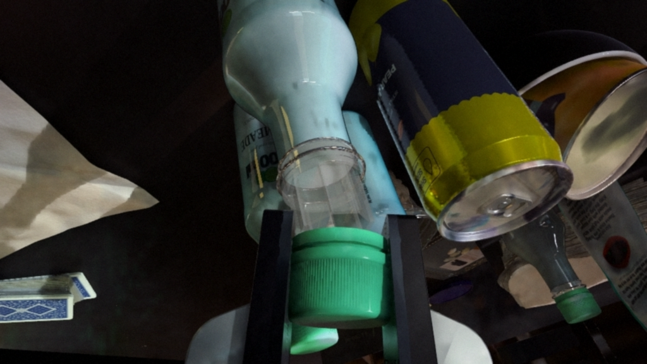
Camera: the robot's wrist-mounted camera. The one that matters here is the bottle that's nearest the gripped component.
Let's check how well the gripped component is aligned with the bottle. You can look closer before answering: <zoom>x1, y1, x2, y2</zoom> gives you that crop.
<zoom>280, 190, 440, 350</zoom>
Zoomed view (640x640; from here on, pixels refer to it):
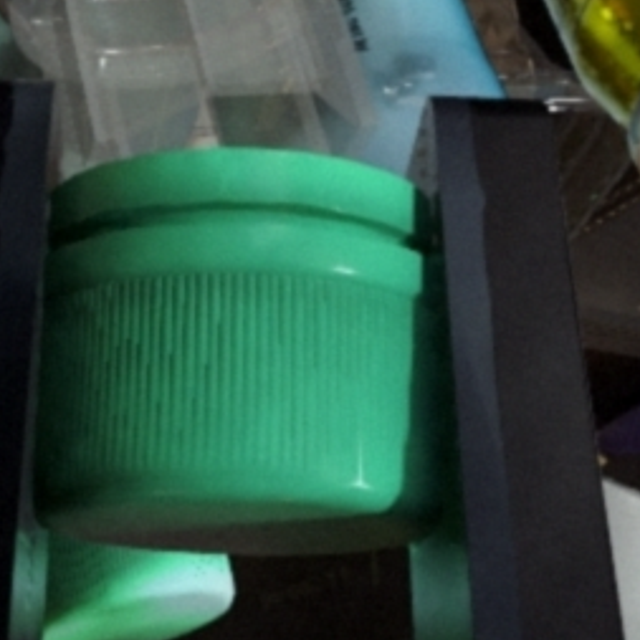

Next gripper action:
Tilt the gripped component's tail end 15 degrees right and 7 degrees towards the camera, pivoting on its leading end. Then push it straight on.

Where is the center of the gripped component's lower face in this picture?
(238, 215)

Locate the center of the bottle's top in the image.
(225, 165)

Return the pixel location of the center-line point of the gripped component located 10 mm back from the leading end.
(237, 374)

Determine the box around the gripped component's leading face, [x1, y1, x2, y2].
[43, 145, 435, 271]

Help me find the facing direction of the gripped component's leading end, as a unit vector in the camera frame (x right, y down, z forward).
[0.03, -0.89, 0.46]

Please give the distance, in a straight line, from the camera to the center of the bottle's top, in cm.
10.2 cm

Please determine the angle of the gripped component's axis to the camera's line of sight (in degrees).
72

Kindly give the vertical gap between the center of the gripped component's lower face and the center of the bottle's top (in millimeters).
3.7

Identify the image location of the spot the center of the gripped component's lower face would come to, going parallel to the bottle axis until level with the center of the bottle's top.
(224, 164)

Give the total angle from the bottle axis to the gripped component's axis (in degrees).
16

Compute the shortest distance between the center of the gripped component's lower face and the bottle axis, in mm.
0.1
